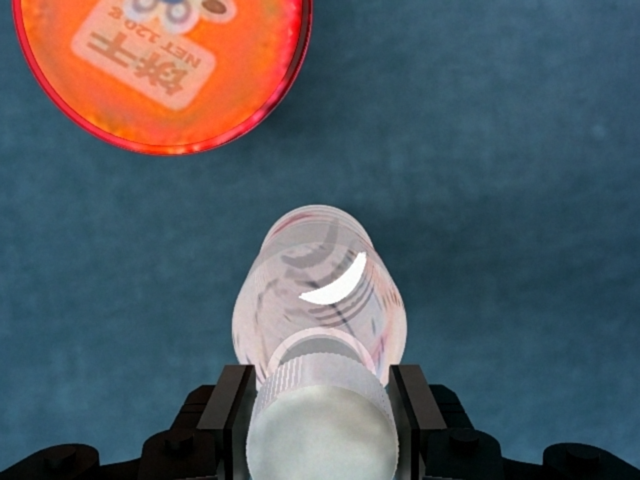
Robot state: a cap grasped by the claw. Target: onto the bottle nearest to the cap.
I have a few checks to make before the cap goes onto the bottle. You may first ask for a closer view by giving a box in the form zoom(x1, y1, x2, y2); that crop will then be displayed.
zoom(170, 150, 500, 480)
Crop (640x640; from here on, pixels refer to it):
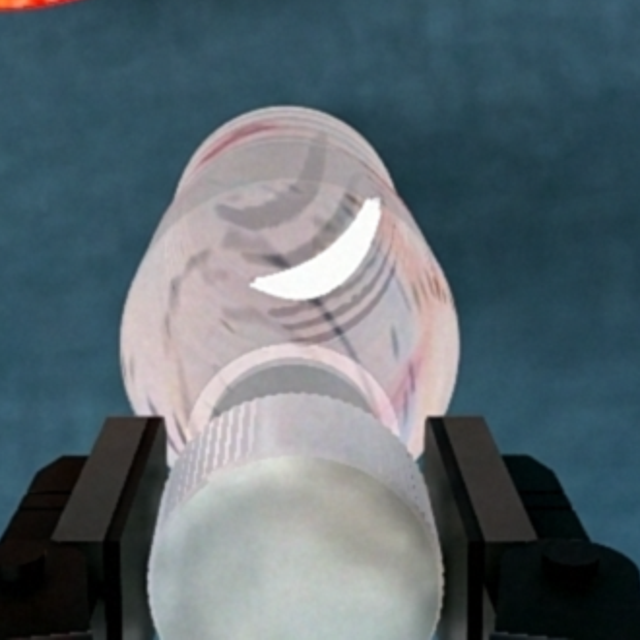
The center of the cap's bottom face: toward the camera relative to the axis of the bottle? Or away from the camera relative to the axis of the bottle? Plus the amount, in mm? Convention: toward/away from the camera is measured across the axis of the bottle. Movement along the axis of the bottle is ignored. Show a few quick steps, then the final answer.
Leading end at (295, 520), bottle at (293, 448)
Gap along the axis ≈ 34.0 mm
Pushed straight on, it lands at (292, 421)
Its miss has a component of 26.8 px toward the camera
Scale that way ≈ 6.45 px/mm
Offset = 26.8 / 6.45 = 4.2 mm
Final answer: toward, 4.2 mm
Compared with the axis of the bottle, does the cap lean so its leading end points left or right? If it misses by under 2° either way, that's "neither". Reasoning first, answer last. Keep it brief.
Leading end at (295, 520)
10 mm back along its center line: (295, 559)
If it were straight, that would be at (296, 558)
The difference has a component of 1.2 px left
At about 8.82 px/mm, that's 1.2 / 8.82 = 0.1 mm
Its tail end leans asin(0.1 / 10) = 1° that way, so its leading end points right
Final answer: neither
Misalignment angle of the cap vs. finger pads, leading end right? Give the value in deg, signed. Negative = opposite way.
0
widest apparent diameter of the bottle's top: 217 px
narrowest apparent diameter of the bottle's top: 204 px
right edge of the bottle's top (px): (401, 445)
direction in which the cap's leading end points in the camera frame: [0.00, -0.17, 0.99]
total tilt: 1°
